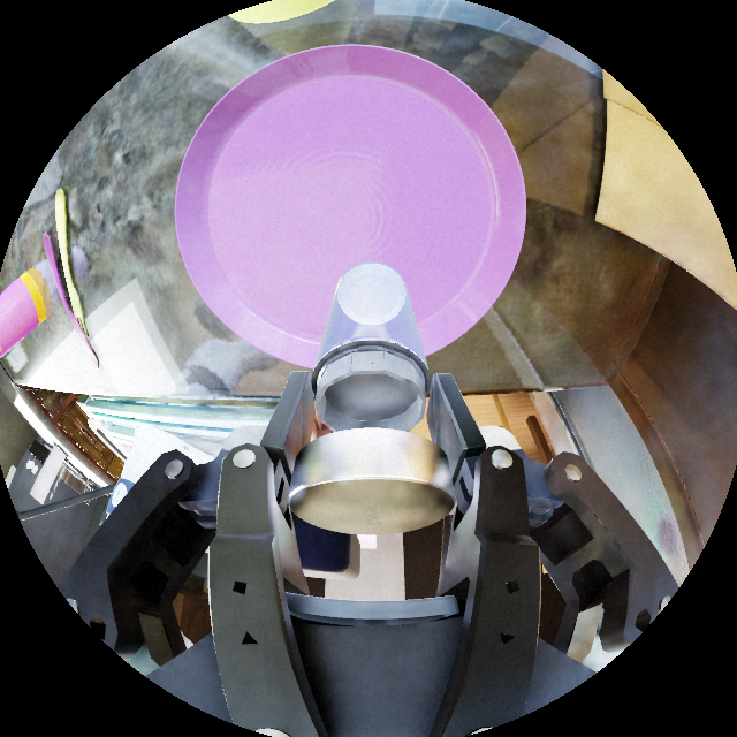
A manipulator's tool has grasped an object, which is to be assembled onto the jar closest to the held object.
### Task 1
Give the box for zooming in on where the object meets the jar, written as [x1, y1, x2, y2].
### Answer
[200, 300, 450, 550]
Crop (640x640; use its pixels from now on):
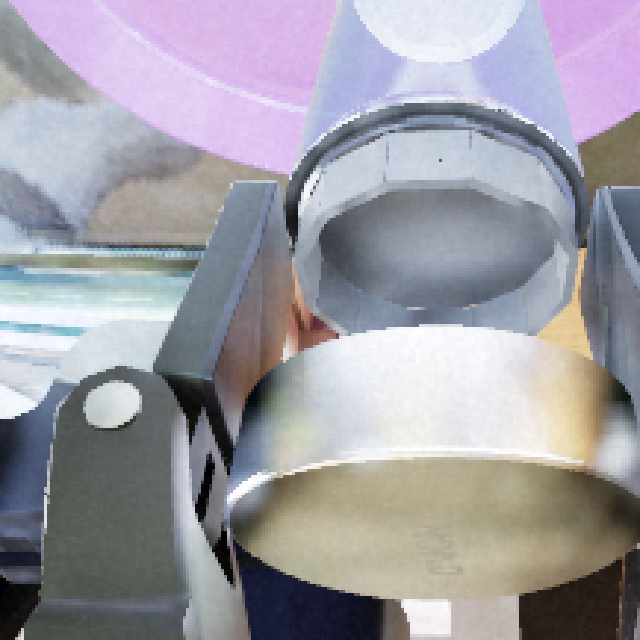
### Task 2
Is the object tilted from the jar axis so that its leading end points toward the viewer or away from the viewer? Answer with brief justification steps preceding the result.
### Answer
If it were straight, the object would be seen about 65° from end-on
It's seen about 61° from end-on
Its tail end leans 65 - 61 = 4° toward the viewer, so its leading end points away from the viewer
So: Away
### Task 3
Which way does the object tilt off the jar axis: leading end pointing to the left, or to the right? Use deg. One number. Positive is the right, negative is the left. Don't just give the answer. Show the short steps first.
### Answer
Leading end at (439, 444)
10 mm back along its center line: (438, 527)
If it were straight, that would be at (438, 528)
The difference has a component of 0.3 px to the right
At about 9.74 px/mm, that's 0.3 / 9.74 = 0.0 mm
Its tail end leans asin(0.0 / 10) = 0° that way
So: 0
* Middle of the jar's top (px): (436, 284)
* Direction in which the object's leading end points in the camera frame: [0.01, -0.62, 0.78]
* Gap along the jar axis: 22.7 mm
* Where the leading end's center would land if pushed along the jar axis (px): (439, 287)
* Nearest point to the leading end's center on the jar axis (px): (435, 442)
